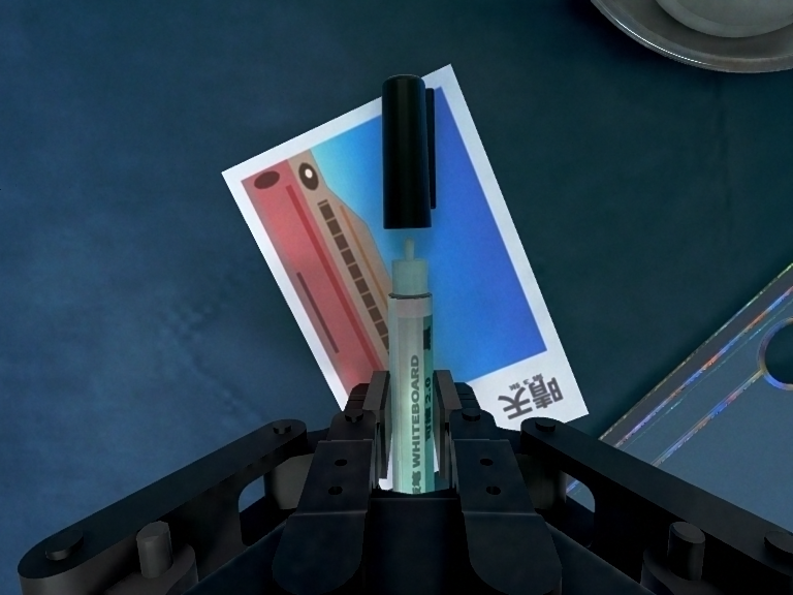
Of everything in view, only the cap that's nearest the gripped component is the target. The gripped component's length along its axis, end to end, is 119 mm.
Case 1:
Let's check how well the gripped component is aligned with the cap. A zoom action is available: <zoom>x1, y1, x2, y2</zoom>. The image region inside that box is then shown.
<zoom>310, 200, 480, 370</zoom>
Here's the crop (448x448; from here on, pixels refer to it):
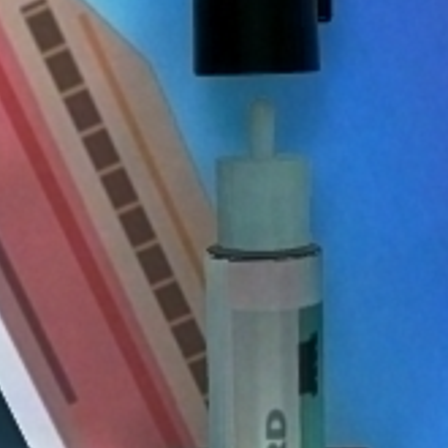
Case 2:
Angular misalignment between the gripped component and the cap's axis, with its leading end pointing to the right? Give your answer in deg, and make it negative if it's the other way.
1
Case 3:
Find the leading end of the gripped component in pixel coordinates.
(261, 97)
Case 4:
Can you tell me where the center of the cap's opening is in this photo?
(257, 73)
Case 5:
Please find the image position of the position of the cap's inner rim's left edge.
(202, 75)
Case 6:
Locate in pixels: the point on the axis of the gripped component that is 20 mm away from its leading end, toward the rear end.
(263, 248)
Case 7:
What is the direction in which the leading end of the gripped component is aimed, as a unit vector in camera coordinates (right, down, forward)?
[-0.02, -0.98, -0.18]
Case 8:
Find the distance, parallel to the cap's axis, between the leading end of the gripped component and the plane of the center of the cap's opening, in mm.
3 mm
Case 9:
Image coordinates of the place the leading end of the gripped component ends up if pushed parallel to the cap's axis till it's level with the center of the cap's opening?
(260, 73)
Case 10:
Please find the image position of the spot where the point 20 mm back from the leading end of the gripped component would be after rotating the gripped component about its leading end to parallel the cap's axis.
(265, 248)
